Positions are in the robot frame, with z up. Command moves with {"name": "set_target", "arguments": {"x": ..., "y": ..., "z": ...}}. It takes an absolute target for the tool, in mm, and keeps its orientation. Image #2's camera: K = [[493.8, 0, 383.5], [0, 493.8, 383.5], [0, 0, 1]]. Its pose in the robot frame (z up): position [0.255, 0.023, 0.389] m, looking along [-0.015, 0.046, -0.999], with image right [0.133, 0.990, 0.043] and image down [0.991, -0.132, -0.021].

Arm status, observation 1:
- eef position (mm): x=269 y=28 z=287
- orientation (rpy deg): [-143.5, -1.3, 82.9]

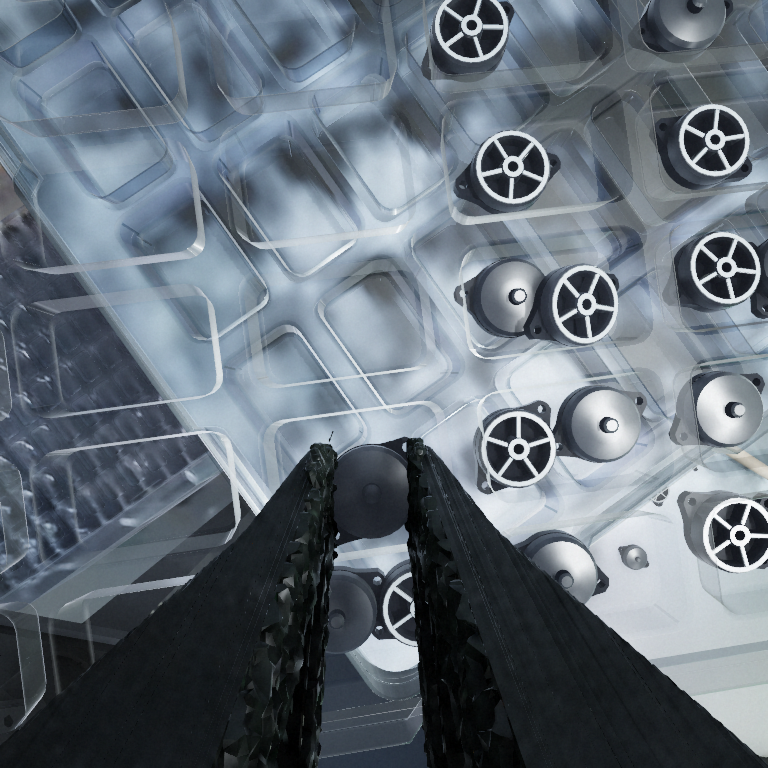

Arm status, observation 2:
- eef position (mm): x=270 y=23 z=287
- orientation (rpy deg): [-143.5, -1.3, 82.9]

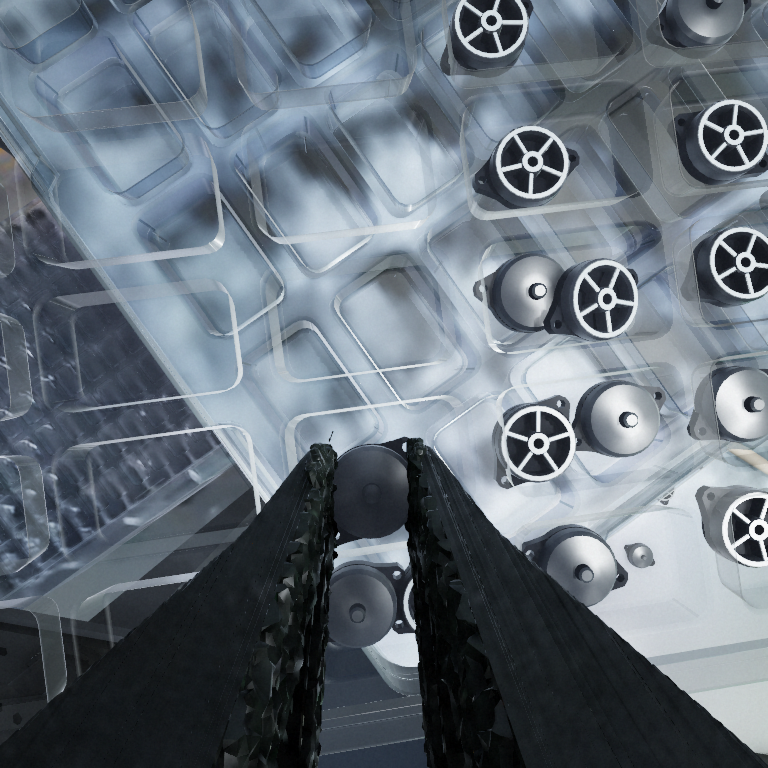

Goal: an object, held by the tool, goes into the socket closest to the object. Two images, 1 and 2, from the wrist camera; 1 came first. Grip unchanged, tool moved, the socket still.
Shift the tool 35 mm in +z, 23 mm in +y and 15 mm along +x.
{"name": "set_target", "arguments": {"x": 285, "y": 46, "z": 322}}

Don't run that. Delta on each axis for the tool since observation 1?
x=1 y=-5 z=0
